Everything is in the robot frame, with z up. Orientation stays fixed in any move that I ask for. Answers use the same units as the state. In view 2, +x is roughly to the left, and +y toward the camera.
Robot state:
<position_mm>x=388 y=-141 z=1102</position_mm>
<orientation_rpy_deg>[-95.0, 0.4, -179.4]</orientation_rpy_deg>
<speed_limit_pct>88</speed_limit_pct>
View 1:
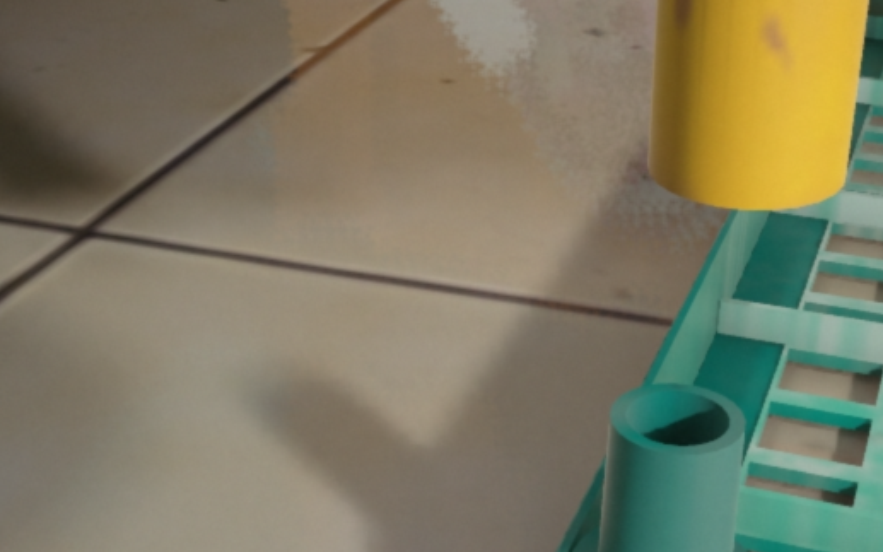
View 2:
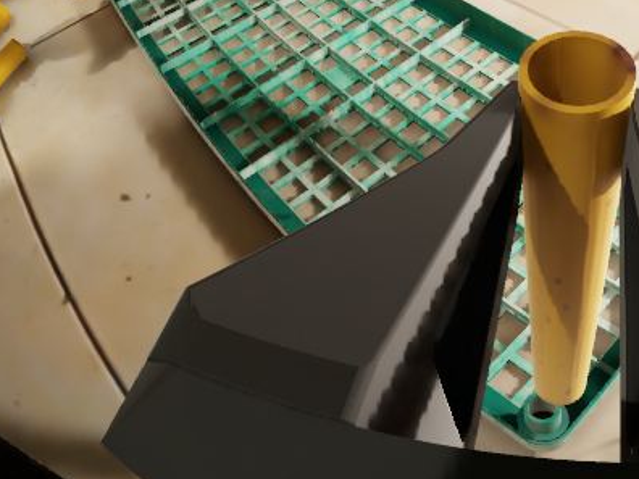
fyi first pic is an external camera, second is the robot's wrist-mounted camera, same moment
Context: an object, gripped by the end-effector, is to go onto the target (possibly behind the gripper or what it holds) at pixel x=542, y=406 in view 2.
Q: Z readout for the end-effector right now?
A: 1102
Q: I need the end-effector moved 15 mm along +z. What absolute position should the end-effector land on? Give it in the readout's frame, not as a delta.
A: x=388 y=-141 z=1117
